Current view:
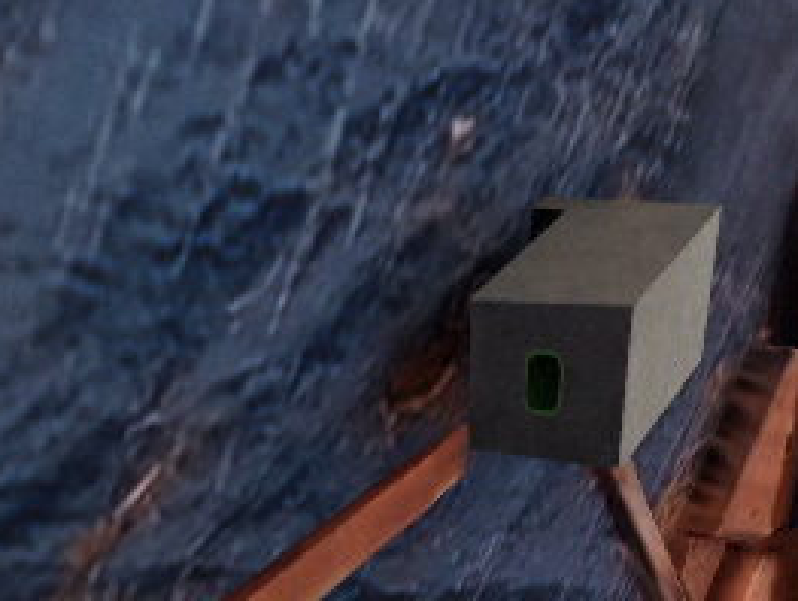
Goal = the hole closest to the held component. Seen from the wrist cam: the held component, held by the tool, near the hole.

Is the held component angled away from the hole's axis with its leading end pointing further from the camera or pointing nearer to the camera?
nearer

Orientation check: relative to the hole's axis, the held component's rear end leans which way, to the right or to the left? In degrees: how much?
6.6° left

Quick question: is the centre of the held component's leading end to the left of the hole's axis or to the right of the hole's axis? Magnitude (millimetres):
2.6 mm left

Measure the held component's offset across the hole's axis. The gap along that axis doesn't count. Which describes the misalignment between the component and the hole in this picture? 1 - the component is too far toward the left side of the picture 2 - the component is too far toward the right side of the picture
1

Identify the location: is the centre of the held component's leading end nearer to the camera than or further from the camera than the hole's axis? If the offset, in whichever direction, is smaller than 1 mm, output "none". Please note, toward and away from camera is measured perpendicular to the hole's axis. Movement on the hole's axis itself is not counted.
further

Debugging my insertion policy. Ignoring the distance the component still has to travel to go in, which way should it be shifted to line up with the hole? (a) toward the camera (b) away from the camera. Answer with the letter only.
a

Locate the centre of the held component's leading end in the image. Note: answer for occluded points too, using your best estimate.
(464, 446)

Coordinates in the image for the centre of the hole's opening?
(543, 382)

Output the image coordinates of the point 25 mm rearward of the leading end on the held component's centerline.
(380, 511)

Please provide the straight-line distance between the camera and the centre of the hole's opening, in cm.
22.8 cm

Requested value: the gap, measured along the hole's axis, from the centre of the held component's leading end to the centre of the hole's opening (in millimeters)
26.4

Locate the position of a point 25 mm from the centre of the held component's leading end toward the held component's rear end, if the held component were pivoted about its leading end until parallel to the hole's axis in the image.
(401, 514)

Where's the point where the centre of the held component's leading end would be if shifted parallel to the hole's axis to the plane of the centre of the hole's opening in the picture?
(521, 384)

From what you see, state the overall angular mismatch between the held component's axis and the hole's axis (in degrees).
8.3
